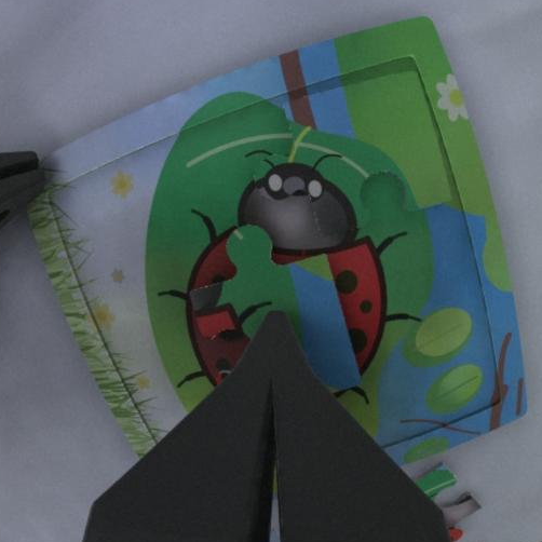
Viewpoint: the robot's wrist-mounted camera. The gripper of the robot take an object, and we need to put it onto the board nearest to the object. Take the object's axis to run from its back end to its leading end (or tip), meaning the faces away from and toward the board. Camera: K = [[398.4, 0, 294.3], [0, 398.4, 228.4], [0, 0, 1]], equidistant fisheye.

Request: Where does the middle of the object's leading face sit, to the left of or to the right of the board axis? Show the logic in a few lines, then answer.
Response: Leading end at (276, 338), board at (282, 311)
Gap along the axis ≈ 7.7 mm
Pushed straight on, it lands at (277, 329)
Its miss has a component of 3.1 px left
Scale that way ≈ 3.21 px/mm
Offset = 3.1 / 3.21 = 1.0 mm
Answer: left
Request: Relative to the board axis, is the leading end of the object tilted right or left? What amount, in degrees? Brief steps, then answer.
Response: Leading end at (276, 338)
10 mm back along its center line: (275, 346)
If it were straight, that would be at (274, 353)
The difference has a component of 0.0 px left
At about 3.68 px/mm, that's 0.0 / 3.68 = 0.0 mm
Its back end leans asin(0.0 / 10) = 0° that way
Answer: 0°
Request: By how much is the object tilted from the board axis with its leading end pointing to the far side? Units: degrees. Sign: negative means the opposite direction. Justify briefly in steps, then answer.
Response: If it were straight, the object would be seen about 23° from end-on
It's seen about 12° from end-on
Its back end leans 23 - 12 = 11° to the near side, so its leading end points to the far side
Answer: 11
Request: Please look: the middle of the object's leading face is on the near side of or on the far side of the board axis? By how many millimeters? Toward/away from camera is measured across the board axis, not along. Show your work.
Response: Leading end at (276, 338), board at (282, 311)
Gap along the axis ≈ 7.7 mm
Pushed straight on, it lands at (277, 329)
Its miss has a component of 18.0 px to the far side
Scale that way ≈ 2.97 px/mm
Offset = 18.0 / 2.97 = 6.1 mm
Answer: 6.1 mm to the far side
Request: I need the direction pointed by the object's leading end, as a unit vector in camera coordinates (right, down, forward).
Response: [-0.02, 0.07, 1.00]
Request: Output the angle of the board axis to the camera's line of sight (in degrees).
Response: 19
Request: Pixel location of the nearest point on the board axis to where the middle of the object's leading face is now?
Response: (281, 320)
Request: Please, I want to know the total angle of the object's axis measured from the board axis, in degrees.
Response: 12
